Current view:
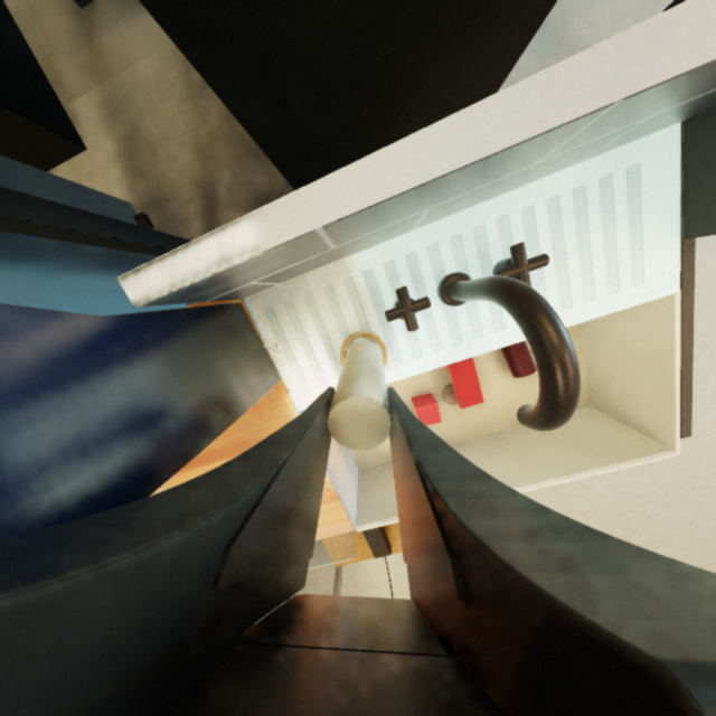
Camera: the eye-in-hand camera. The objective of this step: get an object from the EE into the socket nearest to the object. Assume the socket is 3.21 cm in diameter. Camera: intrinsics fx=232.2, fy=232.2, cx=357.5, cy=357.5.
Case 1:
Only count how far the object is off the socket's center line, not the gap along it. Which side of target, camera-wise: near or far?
Near.
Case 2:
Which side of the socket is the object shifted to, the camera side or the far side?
The camera side, 1.8 mm.
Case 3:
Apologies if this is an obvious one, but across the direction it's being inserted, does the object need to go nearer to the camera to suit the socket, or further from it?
further
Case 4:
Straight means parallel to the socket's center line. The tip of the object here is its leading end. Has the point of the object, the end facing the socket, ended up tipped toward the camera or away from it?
Toward the camera
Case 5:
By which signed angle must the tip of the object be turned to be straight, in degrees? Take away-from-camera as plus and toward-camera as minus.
+4°
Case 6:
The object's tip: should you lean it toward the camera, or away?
away
